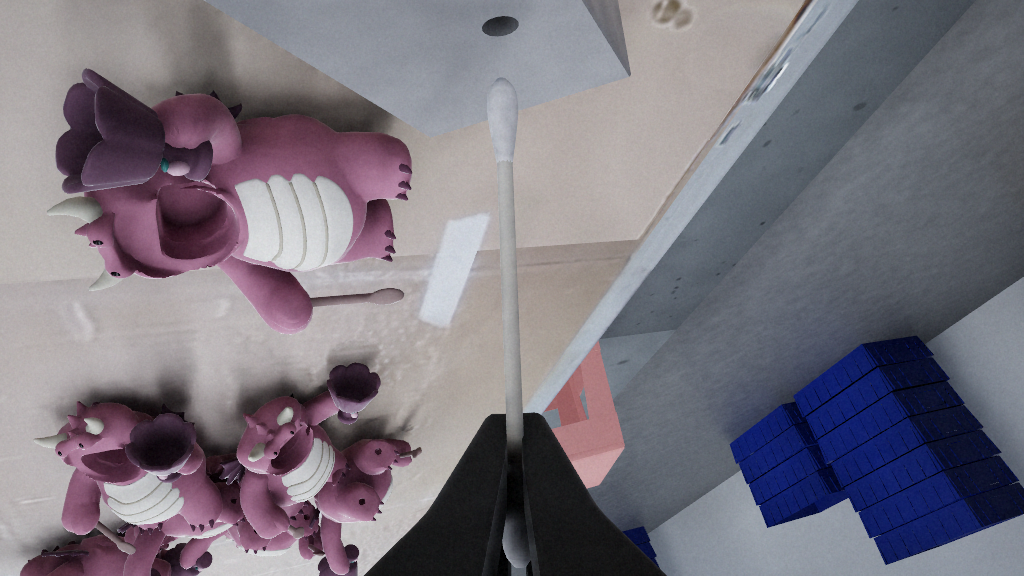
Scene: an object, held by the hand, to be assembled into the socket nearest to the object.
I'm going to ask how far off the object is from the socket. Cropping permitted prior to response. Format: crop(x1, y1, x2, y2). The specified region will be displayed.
crop(220, 0, 610, 390)
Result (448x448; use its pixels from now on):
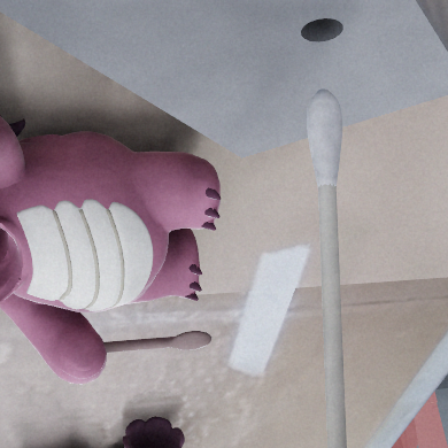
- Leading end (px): [323, 90]
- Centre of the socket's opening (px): [322, 30]
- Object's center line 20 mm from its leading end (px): [328, 231]
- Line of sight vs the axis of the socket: 60.2 degrees
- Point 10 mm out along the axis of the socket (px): [331, 94]
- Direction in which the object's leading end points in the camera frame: [-0.04, -0.98, 0.18]
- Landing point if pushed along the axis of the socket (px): [312, 13]
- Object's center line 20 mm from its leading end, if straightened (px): [343, 230]
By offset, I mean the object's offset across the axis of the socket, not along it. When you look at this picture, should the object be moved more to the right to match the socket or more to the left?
right
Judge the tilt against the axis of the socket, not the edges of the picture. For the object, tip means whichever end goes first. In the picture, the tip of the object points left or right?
right
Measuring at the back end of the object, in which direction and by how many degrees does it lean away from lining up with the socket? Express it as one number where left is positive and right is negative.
+5.5°
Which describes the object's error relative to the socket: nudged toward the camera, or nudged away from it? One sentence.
It's nudged toward the camera.
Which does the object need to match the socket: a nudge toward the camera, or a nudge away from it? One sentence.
It needs a nudge away from the camera.
